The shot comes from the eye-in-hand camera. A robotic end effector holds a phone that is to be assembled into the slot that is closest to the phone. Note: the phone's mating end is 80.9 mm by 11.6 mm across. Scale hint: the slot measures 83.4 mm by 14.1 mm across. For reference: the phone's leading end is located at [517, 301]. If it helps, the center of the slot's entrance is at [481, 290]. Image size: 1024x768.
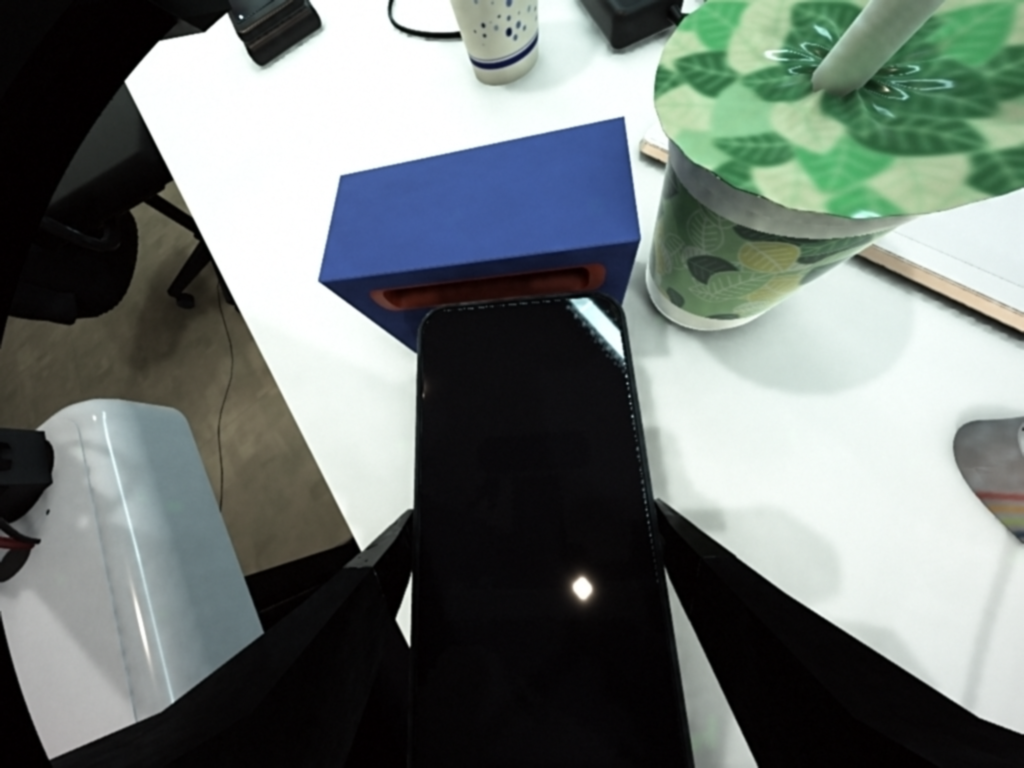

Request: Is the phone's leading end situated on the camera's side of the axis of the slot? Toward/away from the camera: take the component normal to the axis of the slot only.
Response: no

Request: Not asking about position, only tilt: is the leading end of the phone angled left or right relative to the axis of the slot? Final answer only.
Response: left

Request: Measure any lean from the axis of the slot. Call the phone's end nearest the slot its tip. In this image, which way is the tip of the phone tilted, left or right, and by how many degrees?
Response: Left, 3 degrees

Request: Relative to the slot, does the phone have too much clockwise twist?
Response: Yes.

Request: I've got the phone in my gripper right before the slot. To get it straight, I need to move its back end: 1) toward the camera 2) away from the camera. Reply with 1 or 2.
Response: 1

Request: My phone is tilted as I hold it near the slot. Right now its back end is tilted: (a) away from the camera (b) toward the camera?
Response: a

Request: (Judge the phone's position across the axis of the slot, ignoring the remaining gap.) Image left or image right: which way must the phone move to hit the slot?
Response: Image left

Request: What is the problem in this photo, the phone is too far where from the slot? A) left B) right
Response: B
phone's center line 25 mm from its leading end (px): [521, 360]
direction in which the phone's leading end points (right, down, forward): [-0.05, -0.97, 0.24]
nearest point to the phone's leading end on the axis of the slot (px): [481, 298]
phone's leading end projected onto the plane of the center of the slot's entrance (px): [517, 293]
